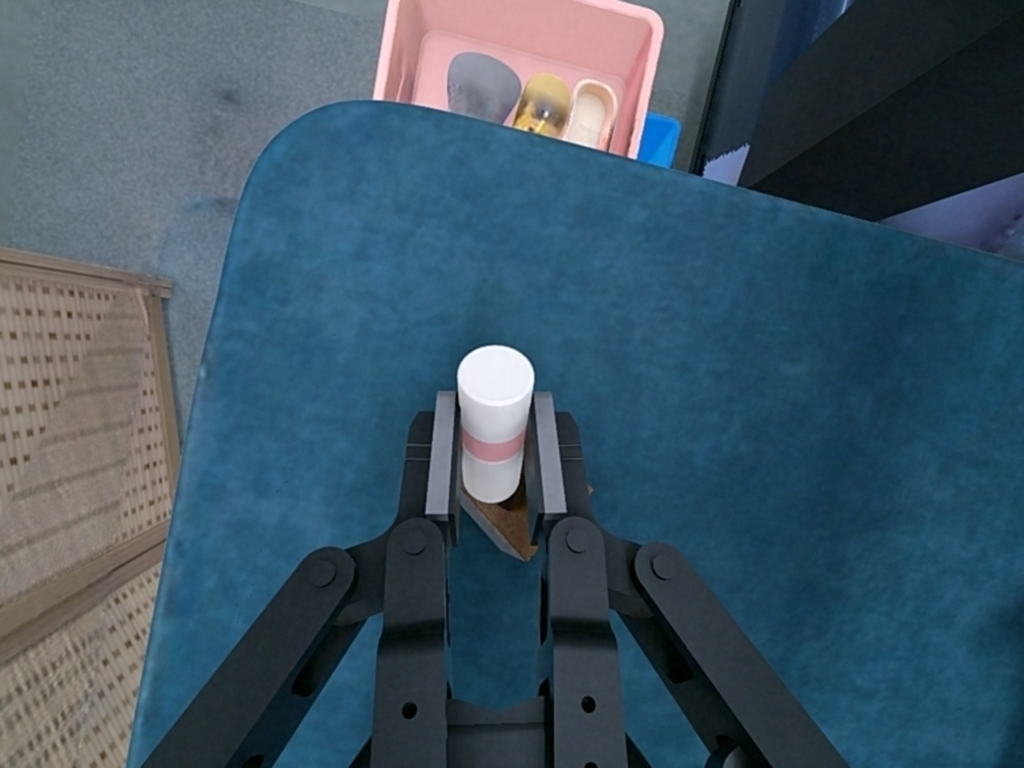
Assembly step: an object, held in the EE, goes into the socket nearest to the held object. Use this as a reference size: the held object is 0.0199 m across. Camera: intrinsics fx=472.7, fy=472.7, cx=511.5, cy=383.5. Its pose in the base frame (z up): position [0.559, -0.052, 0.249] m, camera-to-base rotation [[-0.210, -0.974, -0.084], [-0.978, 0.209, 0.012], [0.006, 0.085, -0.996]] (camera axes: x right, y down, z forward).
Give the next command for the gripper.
Swing the object's tail end 7.1° right and 21.9° down in the image, pivoting on its leading end. Shift the object 11.6 mm right. Then slide it straight in.
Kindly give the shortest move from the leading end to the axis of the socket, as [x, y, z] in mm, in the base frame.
[-3.5, -10.9, -1.9]
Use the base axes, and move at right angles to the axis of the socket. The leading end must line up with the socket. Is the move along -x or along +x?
-x
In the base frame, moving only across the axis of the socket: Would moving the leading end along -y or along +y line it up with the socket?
-y
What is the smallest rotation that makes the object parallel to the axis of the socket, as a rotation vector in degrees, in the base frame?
[1, -22, -6]
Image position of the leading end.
(491, 477)
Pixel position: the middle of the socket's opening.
(517, 480)
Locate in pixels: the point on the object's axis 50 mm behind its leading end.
(495, 395)
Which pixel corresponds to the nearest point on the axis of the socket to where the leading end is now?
(523, 478)
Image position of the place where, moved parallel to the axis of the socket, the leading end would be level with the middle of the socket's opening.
(487, 479)
